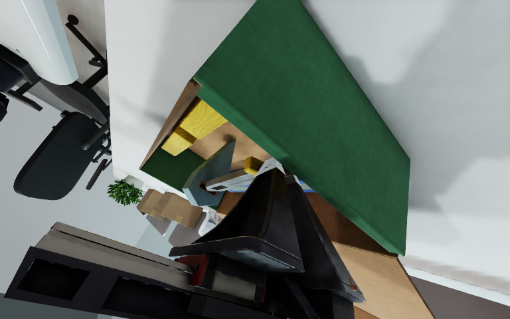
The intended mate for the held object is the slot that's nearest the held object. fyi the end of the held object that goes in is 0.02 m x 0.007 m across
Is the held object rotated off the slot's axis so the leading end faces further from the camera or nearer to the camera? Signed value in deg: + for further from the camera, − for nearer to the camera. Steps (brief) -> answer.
Leading end at [208, 187]
50 mm back along its center line: [234, 180]
If it were straight, that would be at [227, 187]
The difference has a component of 7.6 px further from the camera
At about 0.95 px/mm, that's 7.6 / 0.95 = 8.0 mm
Its back end leans asin(8.0 / 50) = 9° that way, so its leading end points nearer to the camera
So: -9
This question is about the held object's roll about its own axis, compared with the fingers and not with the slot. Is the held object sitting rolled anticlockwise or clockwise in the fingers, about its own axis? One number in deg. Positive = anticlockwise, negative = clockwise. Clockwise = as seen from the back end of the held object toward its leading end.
14
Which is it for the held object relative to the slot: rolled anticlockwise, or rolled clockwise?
anticlockwise
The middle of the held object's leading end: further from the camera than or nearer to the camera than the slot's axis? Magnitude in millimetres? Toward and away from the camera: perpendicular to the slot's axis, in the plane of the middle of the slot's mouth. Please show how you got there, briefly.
Leading end at [208, 187], slot at [208, 187]
Gap along the axis ≈ 1.8 mm
Pushed straight in, it lands at [208, 187]
Its miss has a component of 0.4 px nearer to the camera
Scale that way ≈ 0.83 px/mm
Offset = 0.4 / 0.83 = 0.5 mm
So: nearer, 0.5 mm
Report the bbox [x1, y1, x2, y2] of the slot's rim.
[199, 180, 217, 195]
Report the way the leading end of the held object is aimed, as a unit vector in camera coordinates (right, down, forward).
[-0.67, 0.25, 0.69]
